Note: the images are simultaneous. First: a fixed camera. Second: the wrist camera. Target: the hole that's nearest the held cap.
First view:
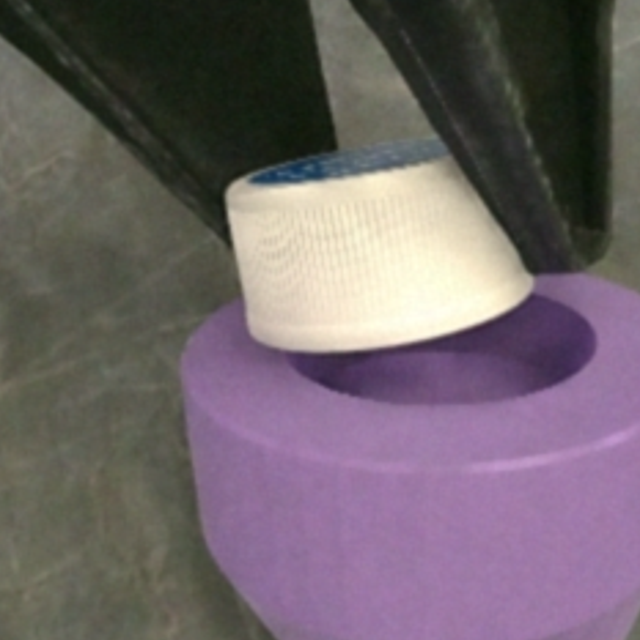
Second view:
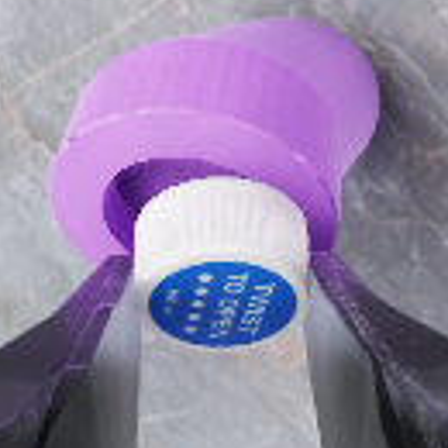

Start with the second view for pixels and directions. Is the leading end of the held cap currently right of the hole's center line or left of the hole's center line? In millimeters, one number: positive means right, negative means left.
5.9

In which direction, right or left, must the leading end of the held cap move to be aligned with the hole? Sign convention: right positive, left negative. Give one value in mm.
-5.9

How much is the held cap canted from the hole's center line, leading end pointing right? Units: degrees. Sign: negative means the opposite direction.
-9

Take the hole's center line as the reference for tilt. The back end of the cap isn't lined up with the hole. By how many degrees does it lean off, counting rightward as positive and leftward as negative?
+9°

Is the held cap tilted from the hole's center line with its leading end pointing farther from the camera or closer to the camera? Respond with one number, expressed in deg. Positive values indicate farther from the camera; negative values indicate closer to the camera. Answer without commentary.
2

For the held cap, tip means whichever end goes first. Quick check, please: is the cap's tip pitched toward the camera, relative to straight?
No
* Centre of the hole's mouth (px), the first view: (439, 333)
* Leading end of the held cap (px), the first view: (390, 301)
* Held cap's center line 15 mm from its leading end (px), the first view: (366, 163)
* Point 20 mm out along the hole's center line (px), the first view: (436, 144)
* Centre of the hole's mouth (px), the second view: (190, 222)
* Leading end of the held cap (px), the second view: (220, 236)
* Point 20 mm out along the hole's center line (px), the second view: (170, 311)
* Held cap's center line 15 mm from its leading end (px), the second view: (223, 304)
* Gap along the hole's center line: 2.5 mm
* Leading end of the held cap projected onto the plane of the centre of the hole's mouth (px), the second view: (222, 226)
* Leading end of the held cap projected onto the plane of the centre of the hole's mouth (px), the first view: (391, 323)

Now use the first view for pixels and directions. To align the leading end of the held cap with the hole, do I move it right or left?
Right

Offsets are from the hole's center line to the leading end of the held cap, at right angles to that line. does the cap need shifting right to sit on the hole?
yes

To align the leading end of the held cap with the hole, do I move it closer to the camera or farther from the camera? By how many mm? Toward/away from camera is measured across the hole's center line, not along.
Closer, 3.2 mm
